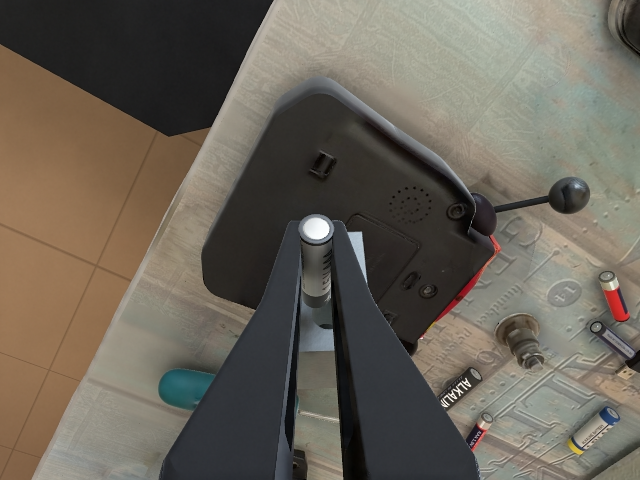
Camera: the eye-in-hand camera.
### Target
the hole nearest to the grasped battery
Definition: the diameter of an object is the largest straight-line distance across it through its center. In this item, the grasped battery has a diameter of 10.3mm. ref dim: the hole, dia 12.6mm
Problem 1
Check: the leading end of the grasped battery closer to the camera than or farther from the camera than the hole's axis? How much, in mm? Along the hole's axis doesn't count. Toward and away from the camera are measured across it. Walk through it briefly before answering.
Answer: Leading end at (315, 297), hole at (328, 313)
Gap along the axis ≈ 10.0 mm
Pushed straight in, it lands at (315, 308)
Its miss has a component of 4.0 px farther from the camera
Scale that way ≈ 2.48 px/mm
Offset = 4.0 / 2.48 = 1.6 mm
Final answer: farther, 1.6 mm
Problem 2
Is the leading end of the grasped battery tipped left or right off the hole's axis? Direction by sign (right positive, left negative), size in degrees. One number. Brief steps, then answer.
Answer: Leading end at (315, 297)
30 mm back along its center line: (316, 254)
If it were straight, that would be at (317, 255)
The difference has a component of 1.1 px left
At about 3.29 px/mm, that's 1.1 / 3.29 = 0.3 mm
Its tail end leans asin(0.3 / 30) = 1° that way, so its leading end points right
Final answer: 1
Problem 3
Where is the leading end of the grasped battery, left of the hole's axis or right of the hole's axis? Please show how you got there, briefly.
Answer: Leading end at (315, 297), hole at (328, 313)
Gap along the axis ≈ 10.0 mm
Pushed straight in, it lands at (315, 308)
Its miss has a component of 13.1 px left
Scale that way ≈ 2.67 px/mm
Offset = 13.1 / 2.67 = 4.9 mm
Final answer: left
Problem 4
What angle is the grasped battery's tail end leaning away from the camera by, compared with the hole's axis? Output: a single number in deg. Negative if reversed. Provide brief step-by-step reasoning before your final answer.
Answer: Leading end at (315, 297)
30 mm back along its center line: (316, 254)
If it were straight, that would be at (317, 255)
The difference has a component of 1.0 px farther from the camera
At about 2.85 px/mm, that's 1.0 / 2.85 = 0.4 mm
Its tail end leans asin(0.4 / 30) = 1° that way, so its leading end points closer to the camera
Final answer: 1
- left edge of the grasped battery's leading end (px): (301, 296)
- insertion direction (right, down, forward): [-0.02, 0.53, 0.85]
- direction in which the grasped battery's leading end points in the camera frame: [-0.01, 0.54, 0.84]
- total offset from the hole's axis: 5.2 mm
